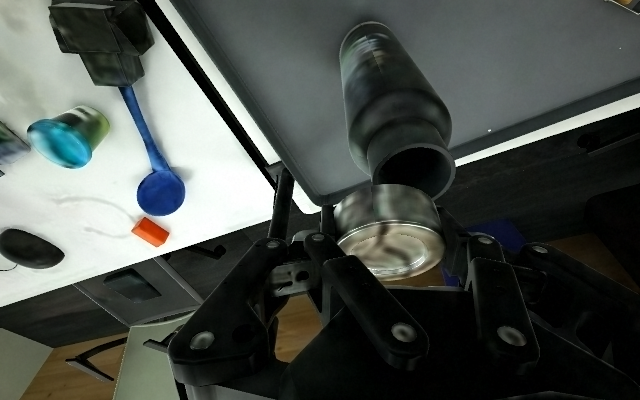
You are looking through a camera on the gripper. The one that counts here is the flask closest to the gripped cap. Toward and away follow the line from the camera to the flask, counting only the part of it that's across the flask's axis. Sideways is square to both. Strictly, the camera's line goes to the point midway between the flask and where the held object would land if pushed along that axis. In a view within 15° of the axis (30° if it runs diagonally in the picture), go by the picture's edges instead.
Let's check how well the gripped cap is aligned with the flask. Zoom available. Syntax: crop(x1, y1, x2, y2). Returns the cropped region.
crop(210, 100, 500, 390)
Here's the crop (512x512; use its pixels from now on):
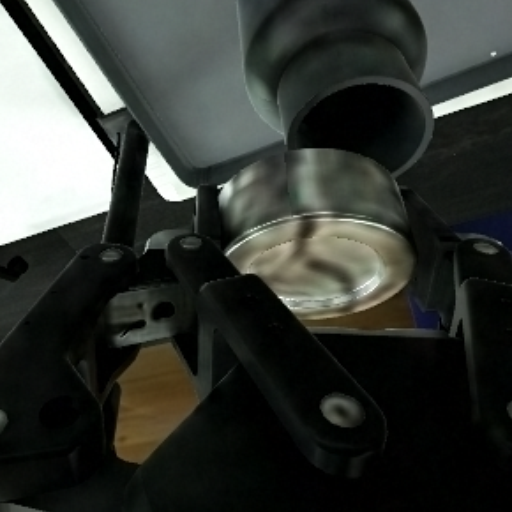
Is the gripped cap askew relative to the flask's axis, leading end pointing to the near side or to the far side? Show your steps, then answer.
If it were straight, the gripped cap would be seen about 46° from end-on
It's seen about 53° from end-on
Its tail end leans 53 - 46 = 7° to the far side, so its leading end points to the near side
Answer: near side
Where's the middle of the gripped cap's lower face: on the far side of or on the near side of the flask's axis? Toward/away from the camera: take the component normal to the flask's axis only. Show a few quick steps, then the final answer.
Leading end at (304, 210), flask at (358, 138)
Gap along the axis ≈ 24.3 mm
Pushed straight on, it lands at (294, 160)
Its miss has a component of 3.7 px to the far side
Scale that way ≈ 2.24 px/mm
Offset = 3.7 / 2.24 = 1.7 mm
Answer: far side
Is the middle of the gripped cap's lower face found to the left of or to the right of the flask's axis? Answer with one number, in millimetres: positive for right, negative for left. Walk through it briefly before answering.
Leading end at (304, 210), flask at (358, 138)
Gap along the axis ≈ 24.3 mm
Pushed straight on, it lands at (294, 160)
Its miss has a component of 67.6 px left
Scale that way ≈ 3.03 px/mm
Offset = 67.6 / 3.03 = 22.3 mm
Answer: -22.3
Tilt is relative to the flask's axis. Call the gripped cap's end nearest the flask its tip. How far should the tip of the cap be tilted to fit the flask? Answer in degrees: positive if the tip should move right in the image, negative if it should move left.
-3°
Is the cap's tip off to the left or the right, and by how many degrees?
The right, 3°
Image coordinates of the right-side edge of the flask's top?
(435, 117)
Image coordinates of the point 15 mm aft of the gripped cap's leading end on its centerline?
(310, 250)
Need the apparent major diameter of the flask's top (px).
153
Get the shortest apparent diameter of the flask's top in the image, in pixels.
111
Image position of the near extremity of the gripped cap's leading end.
(282, 150)
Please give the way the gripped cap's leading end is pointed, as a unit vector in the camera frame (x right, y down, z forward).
[0.03, -0.75, 0.66]
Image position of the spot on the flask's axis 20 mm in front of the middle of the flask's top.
(373, 178)
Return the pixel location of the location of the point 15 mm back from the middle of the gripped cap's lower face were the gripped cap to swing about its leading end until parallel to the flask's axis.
(312, 247)
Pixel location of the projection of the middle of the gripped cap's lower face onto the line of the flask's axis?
(377, 188)
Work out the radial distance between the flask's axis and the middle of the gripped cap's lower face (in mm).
22.4
